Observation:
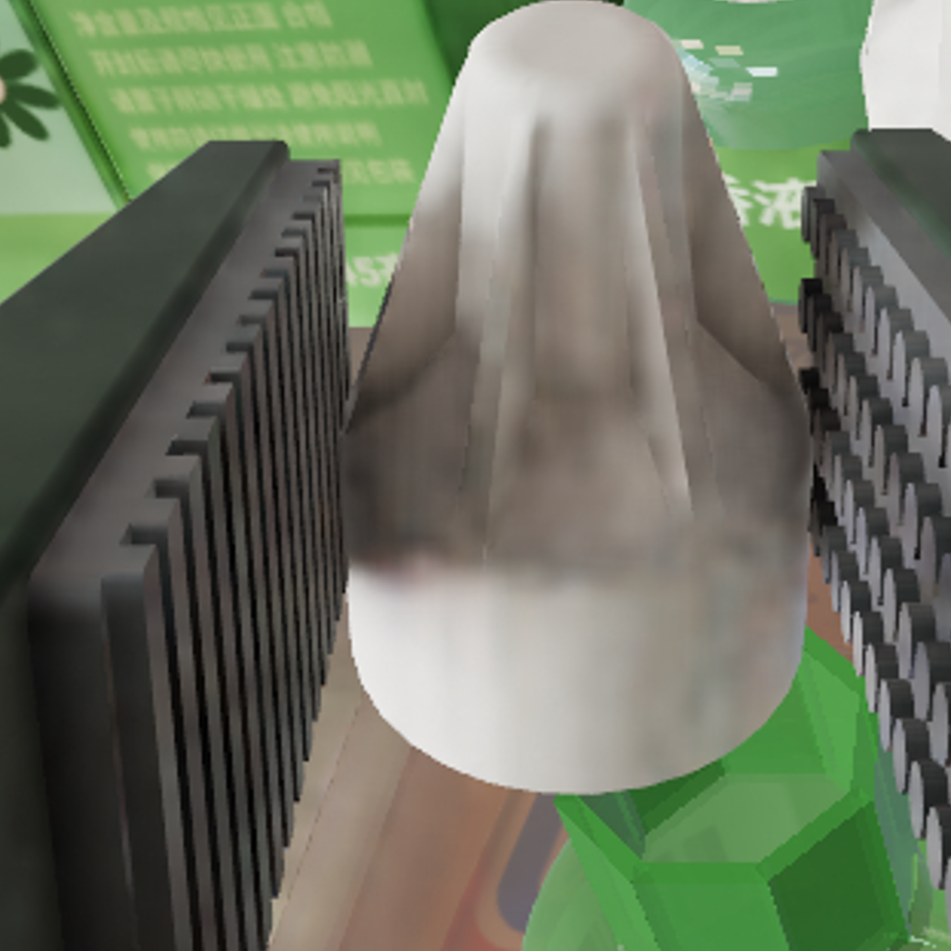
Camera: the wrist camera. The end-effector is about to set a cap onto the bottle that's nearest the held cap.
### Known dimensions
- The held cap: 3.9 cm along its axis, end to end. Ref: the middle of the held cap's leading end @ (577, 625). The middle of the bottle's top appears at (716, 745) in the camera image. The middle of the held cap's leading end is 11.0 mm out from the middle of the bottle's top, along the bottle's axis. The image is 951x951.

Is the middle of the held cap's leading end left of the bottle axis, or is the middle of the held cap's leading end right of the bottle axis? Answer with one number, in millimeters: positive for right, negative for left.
-5

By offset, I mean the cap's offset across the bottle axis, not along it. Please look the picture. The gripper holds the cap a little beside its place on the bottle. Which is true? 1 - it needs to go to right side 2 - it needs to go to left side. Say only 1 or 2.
1

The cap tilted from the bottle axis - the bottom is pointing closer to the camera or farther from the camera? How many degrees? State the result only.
1° closer

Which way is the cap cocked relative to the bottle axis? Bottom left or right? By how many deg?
15° left

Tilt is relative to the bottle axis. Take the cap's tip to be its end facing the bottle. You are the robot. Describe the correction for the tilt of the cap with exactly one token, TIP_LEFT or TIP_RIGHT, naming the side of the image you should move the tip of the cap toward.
TIP_RIGHT

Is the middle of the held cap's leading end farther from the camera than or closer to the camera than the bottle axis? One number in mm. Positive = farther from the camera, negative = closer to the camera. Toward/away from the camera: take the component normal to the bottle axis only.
4

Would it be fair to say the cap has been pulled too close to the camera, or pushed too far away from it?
pushed

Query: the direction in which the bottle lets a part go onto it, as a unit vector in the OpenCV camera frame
[0.25, 0.64, 0.73]

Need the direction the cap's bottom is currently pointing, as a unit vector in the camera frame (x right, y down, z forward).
[0.01, 0.72, 0.70]

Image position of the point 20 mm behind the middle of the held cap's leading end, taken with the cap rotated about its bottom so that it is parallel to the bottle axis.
(484, 389)

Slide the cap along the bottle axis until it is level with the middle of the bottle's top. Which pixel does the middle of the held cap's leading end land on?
(620, 733)
